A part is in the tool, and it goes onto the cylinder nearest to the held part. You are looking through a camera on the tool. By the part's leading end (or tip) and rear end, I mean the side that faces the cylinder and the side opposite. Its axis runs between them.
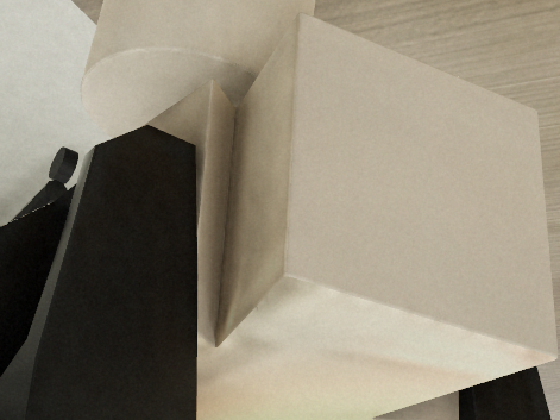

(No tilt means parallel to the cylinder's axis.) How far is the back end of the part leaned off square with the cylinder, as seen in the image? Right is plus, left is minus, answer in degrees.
5°

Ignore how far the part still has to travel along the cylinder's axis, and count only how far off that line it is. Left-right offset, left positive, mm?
-14.5 mm

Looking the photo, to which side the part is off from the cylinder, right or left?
Right

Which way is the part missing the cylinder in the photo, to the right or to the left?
It's missing it to the right.

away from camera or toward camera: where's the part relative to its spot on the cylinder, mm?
toward camera, 2.2 mm

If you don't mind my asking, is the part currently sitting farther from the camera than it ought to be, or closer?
closer
